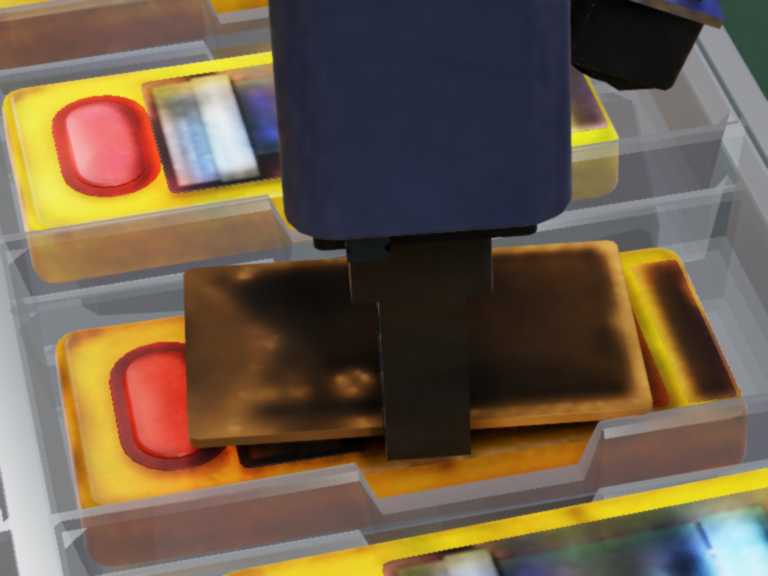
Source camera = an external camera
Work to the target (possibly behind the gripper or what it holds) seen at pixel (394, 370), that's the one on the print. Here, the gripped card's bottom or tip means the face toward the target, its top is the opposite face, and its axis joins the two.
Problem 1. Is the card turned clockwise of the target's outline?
Yes.

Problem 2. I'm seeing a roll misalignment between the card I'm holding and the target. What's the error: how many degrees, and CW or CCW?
7° CW

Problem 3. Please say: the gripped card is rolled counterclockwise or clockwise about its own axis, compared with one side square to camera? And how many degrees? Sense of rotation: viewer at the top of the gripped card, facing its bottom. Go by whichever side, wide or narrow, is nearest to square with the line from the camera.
3 deg counterclockwise

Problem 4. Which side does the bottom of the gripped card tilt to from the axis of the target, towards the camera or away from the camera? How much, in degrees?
1 deg towards

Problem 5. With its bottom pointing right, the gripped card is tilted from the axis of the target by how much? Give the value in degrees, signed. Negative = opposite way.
0

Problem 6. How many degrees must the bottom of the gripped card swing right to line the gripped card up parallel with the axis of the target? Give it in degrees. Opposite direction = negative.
0

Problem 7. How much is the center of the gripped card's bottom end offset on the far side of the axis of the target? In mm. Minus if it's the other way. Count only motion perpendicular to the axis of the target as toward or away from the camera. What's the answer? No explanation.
-3.0

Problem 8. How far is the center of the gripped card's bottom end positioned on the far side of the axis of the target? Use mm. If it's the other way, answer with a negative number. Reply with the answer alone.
-3.0

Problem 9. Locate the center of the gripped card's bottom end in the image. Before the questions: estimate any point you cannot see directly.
[410, 344]

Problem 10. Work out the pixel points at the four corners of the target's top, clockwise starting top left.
[52, 328], [675, 240], [754, 413], [82, 514]

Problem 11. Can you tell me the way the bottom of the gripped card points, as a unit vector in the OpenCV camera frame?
[0.03, 0.81, 0.59]

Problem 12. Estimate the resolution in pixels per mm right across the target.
5.1

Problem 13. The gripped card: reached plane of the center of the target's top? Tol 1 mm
No

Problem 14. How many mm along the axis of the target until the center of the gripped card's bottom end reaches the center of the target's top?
8.6 mm

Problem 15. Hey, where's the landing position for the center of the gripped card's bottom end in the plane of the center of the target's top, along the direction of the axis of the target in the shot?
[412, 378]

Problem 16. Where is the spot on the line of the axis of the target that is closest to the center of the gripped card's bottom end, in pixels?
[392, 335]
